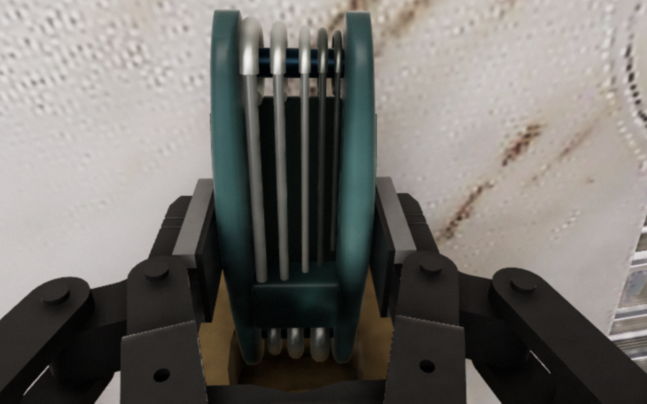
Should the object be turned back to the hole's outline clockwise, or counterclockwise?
counterclockwise

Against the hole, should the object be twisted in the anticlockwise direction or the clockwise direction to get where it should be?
anticlockwise

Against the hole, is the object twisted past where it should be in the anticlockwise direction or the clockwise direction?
clockwise

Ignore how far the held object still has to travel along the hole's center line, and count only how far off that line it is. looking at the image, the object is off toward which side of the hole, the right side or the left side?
the right side

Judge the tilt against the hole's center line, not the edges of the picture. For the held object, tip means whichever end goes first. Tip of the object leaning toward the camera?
Yes

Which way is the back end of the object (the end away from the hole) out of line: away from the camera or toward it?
Away from the camera

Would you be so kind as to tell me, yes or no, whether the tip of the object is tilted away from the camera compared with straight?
No
